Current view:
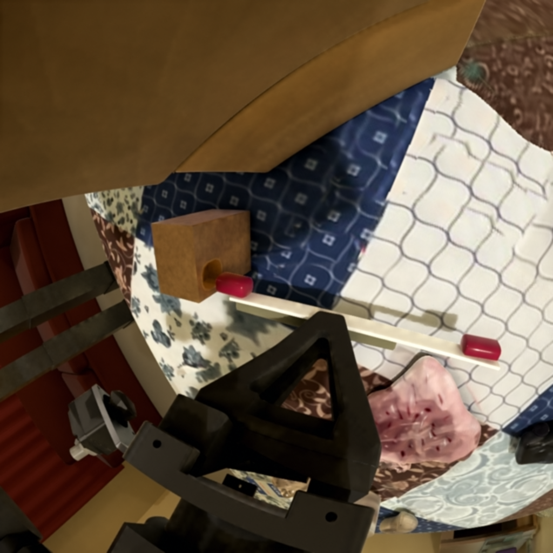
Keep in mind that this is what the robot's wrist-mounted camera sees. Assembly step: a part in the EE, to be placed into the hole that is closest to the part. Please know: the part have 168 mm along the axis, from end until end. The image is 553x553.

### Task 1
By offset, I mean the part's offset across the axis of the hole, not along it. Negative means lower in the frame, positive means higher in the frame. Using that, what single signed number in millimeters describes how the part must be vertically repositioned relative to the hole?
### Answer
+3 mm
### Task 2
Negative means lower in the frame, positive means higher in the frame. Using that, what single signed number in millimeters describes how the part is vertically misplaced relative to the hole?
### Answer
-3 mm
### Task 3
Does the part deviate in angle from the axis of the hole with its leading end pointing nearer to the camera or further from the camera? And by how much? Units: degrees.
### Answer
1° nearer
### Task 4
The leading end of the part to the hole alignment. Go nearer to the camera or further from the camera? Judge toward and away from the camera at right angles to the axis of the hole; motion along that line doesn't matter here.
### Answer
Nearer
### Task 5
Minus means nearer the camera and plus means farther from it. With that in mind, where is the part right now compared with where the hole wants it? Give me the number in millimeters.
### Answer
+4 mm
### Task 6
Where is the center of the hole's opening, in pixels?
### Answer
x=212, y=274
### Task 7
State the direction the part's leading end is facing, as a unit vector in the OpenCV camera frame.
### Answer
[-0.91, -0.21, 0.36]
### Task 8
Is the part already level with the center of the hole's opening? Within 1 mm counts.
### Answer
No
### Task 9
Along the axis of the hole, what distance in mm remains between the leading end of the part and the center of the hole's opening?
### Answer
4 mm
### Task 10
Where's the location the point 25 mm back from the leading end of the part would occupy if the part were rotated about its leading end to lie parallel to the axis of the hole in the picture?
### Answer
x=256, y=288
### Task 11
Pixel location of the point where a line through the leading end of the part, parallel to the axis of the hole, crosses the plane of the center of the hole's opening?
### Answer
x=215, y=280
